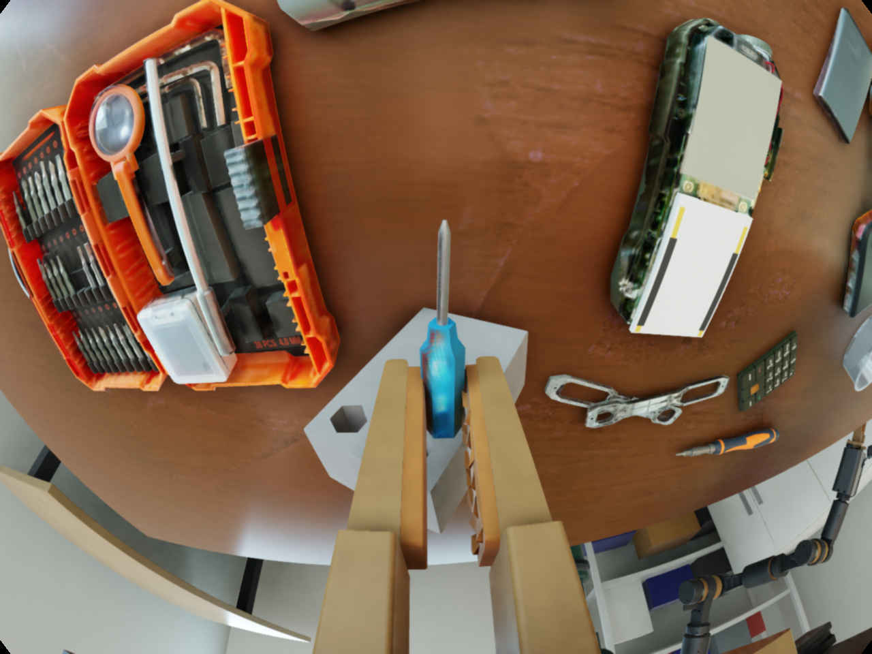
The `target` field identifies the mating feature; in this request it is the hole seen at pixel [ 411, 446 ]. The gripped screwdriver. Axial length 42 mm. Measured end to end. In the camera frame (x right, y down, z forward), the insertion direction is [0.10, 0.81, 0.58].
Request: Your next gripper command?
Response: Swing the gripped screwdriver's tail end 5.0 deg left and 3.1 deg toward the camera, pivoting on its leading end. Shift the gripped screwdriver 7.9 mm left and 11.1 mm away from the camera. Then guide it straight in.
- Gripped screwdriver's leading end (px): [443, 428]
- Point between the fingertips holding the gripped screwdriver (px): [442, 386]
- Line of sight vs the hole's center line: 37.2 deg
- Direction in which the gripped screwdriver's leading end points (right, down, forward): [0.02, 0.85, 0.52]
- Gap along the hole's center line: 18.4 mm
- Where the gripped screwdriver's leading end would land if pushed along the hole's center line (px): [449, 475]
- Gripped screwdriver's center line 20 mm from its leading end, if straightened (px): [433, 352]
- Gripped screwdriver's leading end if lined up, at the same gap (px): [399, 397]
